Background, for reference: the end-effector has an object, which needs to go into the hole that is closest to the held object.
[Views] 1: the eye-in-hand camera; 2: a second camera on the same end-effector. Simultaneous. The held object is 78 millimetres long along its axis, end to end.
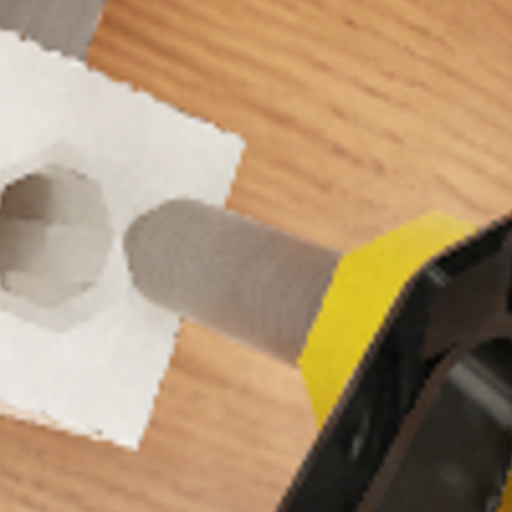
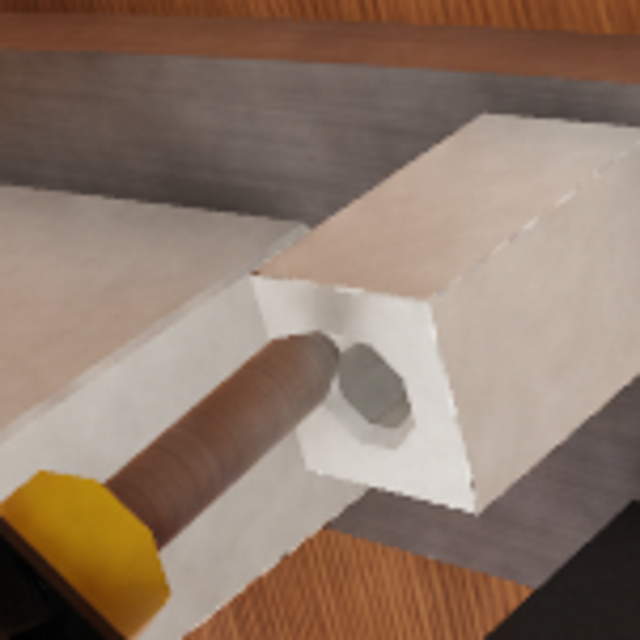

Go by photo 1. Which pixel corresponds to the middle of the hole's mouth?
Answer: (61, 236)

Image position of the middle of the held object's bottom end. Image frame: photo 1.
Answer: (146, 239)

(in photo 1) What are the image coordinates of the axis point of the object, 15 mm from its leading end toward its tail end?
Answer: (248, 281)

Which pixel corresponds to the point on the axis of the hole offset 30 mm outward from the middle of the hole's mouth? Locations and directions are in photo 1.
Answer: (289, 267)

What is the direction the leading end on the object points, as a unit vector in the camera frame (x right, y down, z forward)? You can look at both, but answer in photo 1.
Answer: [-0.57, -0.06, 0.82]

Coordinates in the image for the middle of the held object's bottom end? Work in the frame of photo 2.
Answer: (323, 348)

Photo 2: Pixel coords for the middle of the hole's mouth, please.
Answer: (362, 392)

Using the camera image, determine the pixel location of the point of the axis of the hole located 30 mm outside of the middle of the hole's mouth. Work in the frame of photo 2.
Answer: (154, 552)

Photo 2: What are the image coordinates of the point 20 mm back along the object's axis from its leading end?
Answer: (204, 453)

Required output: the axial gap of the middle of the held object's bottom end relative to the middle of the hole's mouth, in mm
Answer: 1.7

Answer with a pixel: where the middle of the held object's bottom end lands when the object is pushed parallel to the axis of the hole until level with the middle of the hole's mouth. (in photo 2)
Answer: (334, 340)

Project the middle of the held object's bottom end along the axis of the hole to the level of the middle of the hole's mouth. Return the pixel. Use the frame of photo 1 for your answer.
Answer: (135, 238)

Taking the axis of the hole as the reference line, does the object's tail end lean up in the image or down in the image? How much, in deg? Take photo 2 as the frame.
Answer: 3.7 degrees down

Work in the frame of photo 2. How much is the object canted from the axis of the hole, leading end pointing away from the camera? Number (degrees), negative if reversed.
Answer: 6.3

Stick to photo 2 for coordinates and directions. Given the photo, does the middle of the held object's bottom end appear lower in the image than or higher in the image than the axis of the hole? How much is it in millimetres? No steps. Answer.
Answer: 5.8 mm higher

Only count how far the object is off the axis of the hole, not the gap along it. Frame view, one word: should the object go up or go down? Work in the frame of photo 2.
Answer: down
